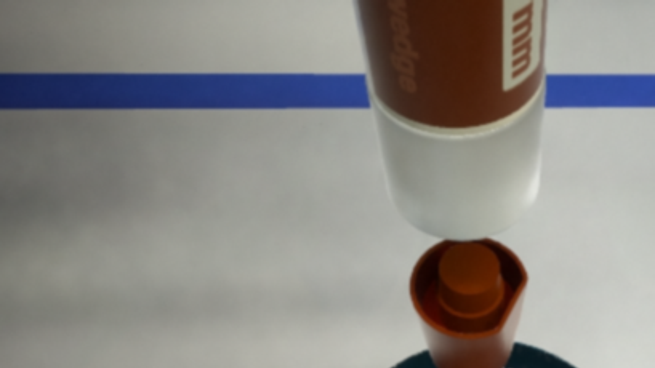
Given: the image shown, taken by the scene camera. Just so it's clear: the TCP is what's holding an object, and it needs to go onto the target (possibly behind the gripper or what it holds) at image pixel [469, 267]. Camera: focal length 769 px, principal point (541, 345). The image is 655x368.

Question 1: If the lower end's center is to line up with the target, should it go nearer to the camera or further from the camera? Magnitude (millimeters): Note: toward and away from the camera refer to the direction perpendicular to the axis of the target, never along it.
4.0 mm further
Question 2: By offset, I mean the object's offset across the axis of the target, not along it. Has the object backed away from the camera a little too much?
No
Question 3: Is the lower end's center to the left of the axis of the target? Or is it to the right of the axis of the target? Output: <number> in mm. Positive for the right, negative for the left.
-0.6
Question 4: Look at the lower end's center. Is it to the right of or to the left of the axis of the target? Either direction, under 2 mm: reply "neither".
neither
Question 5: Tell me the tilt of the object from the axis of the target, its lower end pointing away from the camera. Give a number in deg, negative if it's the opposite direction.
-2.8
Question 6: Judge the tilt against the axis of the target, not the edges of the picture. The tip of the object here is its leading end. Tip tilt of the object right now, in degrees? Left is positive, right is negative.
-1.8°
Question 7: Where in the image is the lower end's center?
(463, 180)
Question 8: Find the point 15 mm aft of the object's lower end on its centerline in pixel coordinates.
(457, 81)
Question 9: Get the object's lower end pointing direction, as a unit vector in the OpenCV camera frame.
[-0.05, 0.48, 0.88]
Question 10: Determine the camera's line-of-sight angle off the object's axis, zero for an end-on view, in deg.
40.6
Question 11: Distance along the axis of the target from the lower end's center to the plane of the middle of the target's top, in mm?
26.1 mm
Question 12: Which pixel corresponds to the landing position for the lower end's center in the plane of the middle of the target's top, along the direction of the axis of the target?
(465, 290)
